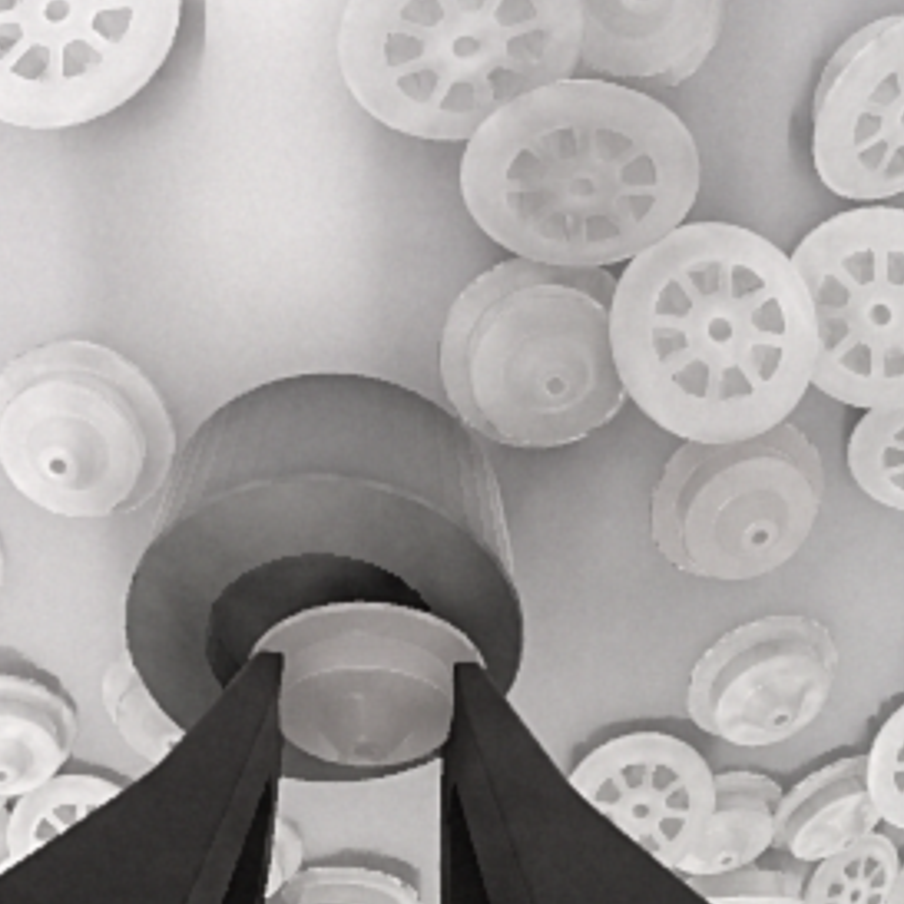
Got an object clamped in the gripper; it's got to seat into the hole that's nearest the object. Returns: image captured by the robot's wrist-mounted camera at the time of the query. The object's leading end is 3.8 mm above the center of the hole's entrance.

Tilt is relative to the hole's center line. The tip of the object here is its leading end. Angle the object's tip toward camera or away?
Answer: away

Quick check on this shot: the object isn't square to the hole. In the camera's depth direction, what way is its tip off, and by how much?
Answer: Toward the camera, 12°
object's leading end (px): (367, 671)
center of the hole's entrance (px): (322, 651)
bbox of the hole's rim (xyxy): [204, 554, 441, 733]
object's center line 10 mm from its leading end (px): (364, 740)
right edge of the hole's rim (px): (441, 657)
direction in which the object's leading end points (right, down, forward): [0.04, -0.60, 0.80]
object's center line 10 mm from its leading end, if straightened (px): (365, 729)
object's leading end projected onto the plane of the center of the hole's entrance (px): (367, 651)
